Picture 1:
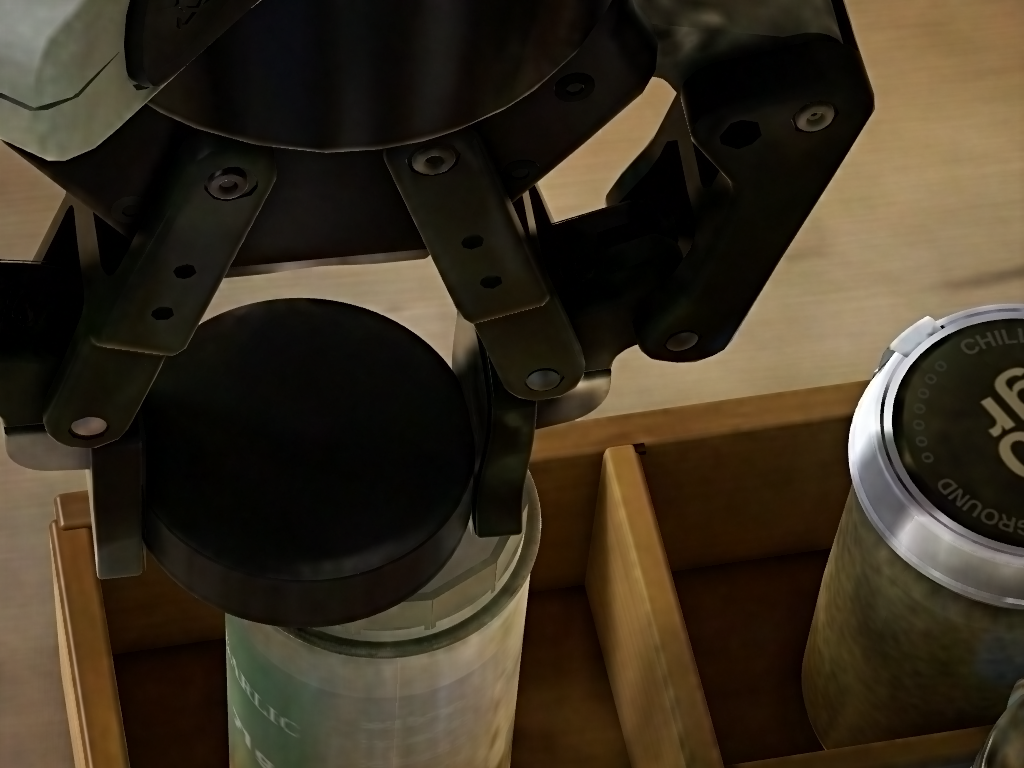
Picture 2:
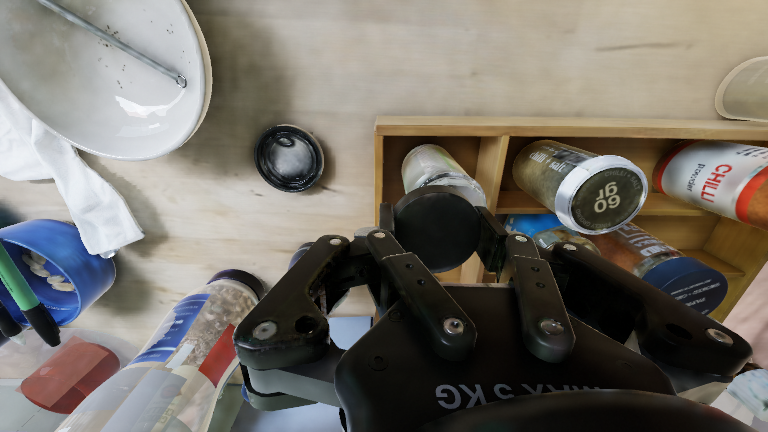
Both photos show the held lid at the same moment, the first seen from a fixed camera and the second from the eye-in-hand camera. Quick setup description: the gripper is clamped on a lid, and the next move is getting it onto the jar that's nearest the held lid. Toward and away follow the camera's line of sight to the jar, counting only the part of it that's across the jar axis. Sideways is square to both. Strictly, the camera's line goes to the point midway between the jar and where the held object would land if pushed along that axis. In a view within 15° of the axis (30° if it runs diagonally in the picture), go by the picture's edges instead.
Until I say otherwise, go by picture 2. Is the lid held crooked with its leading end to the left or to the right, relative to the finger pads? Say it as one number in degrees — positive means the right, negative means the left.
-1
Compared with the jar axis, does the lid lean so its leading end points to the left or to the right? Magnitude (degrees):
left, 2°
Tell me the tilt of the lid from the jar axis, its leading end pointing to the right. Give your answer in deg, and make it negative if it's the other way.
-2
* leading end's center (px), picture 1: (301, 482)
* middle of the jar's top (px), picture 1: (380, 478)
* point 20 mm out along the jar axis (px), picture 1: (382, 401)
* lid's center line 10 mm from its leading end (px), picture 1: (303, 442)
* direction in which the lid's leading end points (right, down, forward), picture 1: [-0.07, 0.59, 0.80]
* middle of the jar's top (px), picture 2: (451, 217)
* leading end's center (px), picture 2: (432, 225)
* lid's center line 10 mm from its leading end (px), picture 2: (435, 234)
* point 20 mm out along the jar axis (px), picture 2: (459, 233)
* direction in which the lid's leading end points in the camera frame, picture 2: [-0.03, -0.41, 0.91]
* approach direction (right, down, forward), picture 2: [-0.01, -0.43, 0.90]
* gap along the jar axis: 6.0 mm
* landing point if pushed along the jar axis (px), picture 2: (430, 221)
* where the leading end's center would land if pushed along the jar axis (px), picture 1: (301, 504)
